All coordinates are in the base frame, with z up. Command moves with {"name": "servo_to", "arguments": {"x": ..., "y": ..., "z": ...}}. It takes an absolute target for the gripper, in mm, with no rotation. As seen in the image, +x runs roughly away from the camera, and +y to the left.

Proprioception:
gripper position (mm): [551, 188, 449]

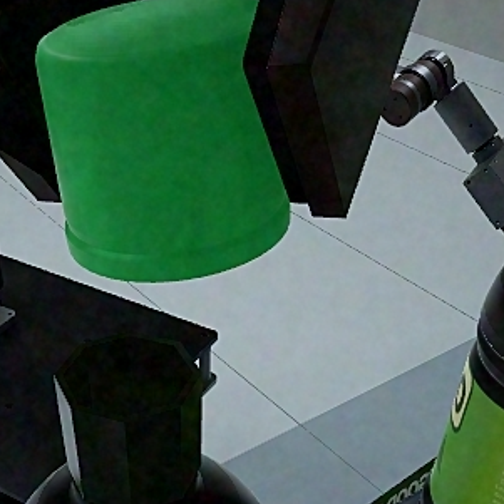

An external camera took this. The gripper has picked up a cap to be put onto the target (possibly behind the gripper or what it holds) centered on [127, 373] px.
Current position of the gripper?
[551, 188, 449]
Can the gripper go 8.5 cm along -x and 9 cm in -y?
{"name": "servo_to", "arguments": {"x": 466, "y": 98, "z": 449}}
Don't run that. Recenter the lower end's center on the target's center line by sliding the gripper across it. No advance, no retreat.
{"name": "servo_to", "arguments": {"x": 556, "y": 197, "z": 449}}
